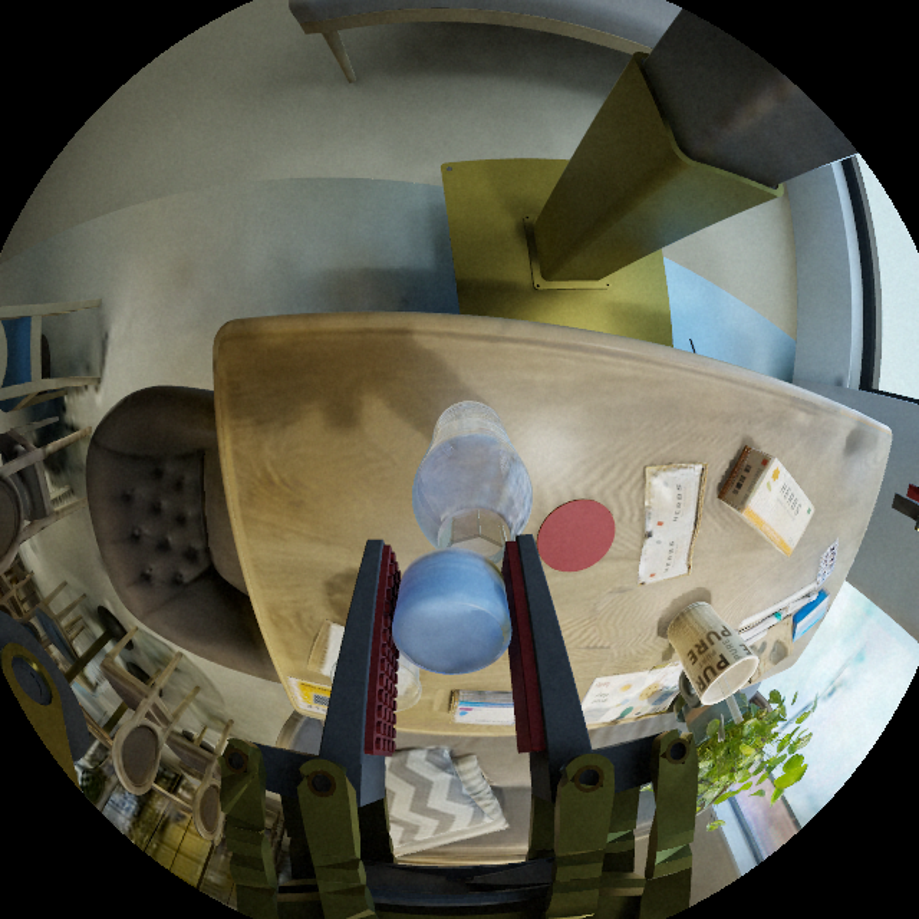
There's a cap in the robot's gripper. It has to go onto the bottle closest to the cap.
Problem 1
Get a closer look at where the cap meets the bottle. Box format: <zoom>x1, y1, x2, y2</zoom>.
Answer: <zoom>350, 450, 540, 640</zoom>
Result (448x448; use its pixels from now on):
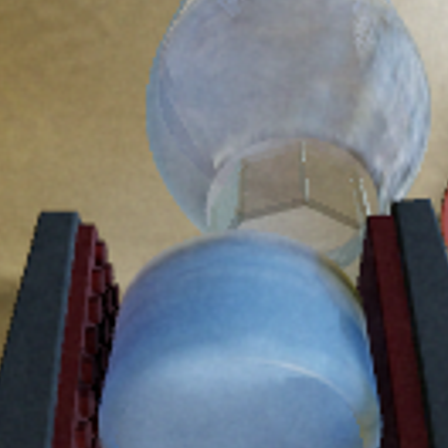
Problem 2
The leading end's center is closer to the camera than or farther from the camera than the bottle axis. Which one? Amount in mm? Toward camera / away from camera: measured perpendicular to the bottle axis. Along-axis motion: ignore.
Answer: Closer, 1.3 mm
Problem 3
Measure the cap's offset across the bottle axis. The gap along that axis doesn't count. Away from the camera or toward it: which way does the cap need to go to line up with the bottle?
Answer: away
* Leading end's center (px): (241, 328)
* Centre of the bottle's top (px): (294, 275)
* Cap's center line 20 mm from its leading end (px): (239, 436)
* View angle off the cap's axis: 38 degrees
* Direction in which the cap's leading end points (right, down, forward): [0.00, -0.28, 0.96]
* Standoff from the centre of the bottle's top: 14.4 mm
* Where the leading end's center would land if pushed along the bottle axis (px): (244, 268)
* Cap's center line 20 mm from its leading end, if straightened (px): (236, 436)
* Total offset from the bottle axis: 7.4 mm
